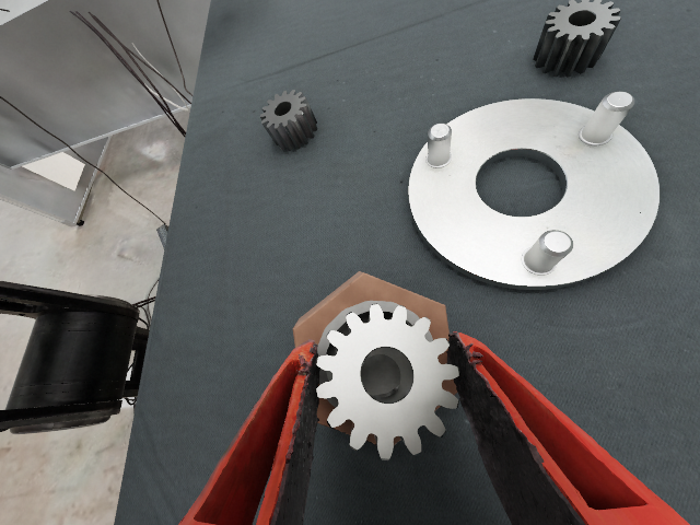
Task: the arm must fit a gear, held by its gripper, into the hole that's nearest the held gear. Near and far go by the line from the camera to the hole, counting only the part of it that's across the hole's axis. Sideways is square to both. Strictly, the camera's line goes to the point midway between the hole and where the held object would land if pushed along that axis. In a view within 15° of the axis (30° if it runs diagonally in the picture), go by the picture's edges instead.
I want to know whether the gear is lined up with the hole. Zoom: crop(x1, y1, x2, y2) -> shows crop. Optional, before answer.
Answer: crop(260, 250, 460, 450)
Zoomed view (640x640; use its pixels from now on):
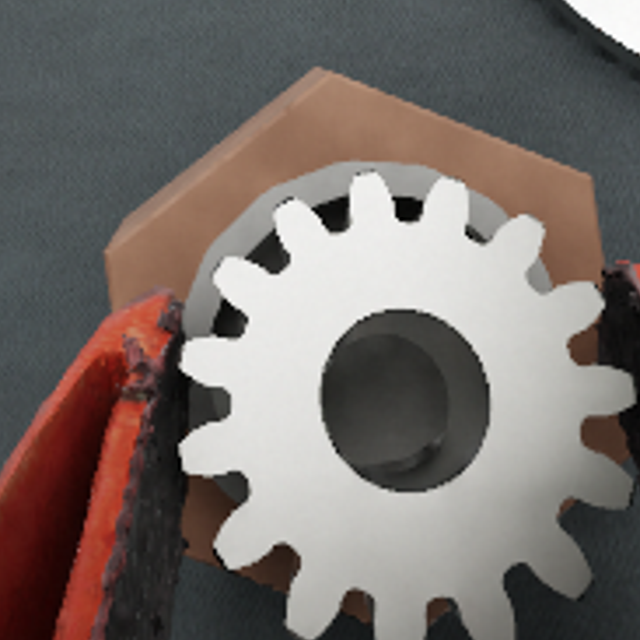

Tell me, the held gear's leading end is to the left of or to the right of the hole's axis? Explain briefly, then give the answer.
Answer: Leading end at [384, 401], hole at [372, 357]
Gap along the axis ≈ 13.0 mm
Pushed straight in, it lands at [368, 362]
Its miss has a component of 5.6 px to the left
Scale that way ≈ 7.62 px/mm
Offset = 5.6 / 7.62 = 0.7 mm
Answer: left

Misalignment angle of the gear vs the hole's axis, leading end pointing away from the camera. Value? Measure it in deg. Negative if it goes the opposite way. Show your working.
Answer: Leading end at [384, 401]
20 mm back along its center line: [399, 398]
If it were straight, that would be at [419, 484]
The difference has a component of 78.8 px nearer to the camera
At about 10.39 px/mm, that's 78.8 / 10.39 = 7.6 mm
Its tail end leans asin(7.6 / 20) = 22° that way, so its leading end points further from the camera
Answer: 22

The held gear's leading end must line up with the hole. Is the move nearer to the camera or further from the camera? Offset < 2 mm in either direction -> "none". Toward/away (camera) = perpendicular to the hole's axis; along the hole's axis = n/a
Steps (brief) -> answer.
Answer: Leading end at [384, 401], hole at [372, 357]
Gap along the axis ≈ 13.0 mm
Pushed straight in, it lands at [368, 362]
Its miss has a component of 2.7 px further from the camera
Scale that way ≈ 7.59 px/mm
Offset = 2.7 / 7.59 = 0.4 mm
Answer: none
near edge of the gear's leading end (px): [308, 234]
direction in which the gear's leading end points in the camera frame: [0.03, 0.38, 0.92]
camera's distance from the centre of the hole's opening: 12.6 cm
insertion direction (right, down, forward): [-0.06, 0.01, 1.00]
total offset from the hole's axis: 0.8 mm
